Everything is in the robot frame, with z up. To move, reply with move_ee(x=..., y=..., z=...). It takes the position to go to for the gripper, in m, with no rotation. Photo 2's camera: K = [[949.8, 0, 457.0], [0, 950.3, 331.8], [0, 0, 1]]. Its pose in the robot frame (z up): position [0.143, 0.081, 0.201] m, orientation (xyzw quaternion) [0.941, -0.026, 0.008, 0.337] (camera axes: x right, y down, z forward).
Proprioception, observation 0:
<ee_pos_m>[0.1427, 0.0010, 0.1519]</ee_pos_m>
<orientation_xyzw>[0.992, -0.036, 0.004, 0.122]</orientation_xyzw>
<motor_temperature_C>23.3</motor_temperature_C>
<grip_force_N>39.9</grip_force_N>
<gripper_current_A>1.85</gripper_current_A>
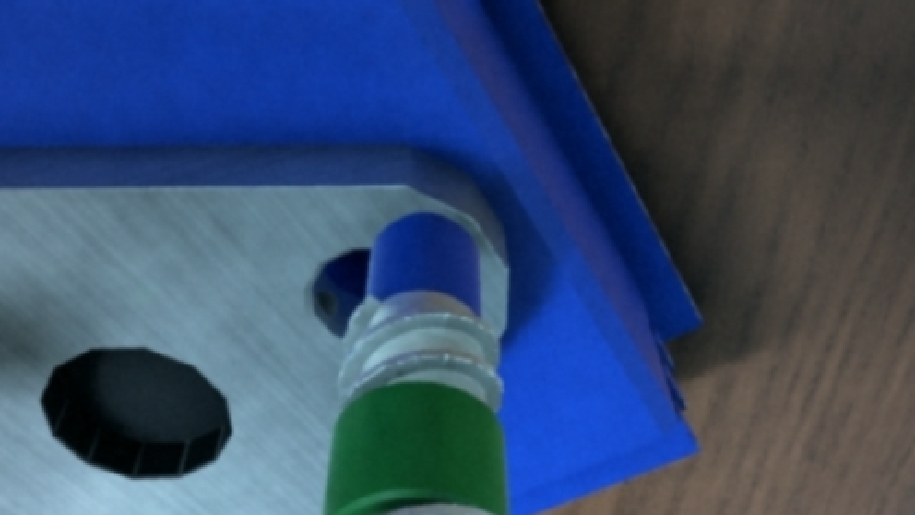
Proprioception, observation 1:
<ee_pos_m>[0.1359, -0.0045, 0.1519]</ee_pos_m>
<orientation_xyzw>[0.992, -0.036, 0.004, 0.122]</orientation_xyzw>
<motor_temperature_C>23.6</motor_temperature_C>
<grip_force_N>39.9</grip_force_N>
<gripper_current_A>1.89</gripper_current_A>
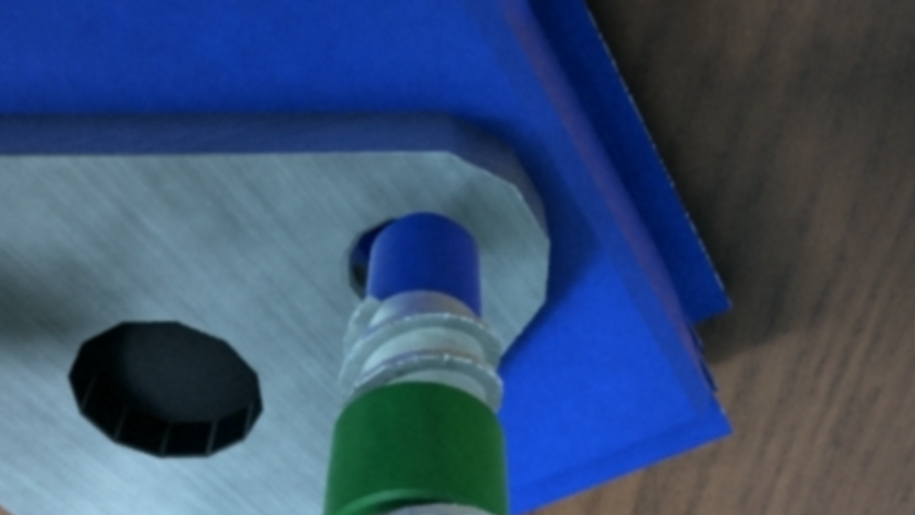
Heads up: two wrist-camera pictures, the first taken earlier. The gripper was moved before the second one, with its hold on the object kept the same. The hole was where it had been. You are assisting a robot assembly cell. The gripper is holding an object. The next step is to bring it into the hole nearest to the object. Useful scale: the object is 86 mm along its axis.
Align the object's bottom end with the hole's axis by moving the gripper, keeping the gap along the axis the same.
move_ee(x=0.1325, y=-0.0186, z=0.1519)
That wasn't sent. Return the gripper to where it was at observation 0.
move_ee(x=0.1427, y=0.0010, z=0.1519)
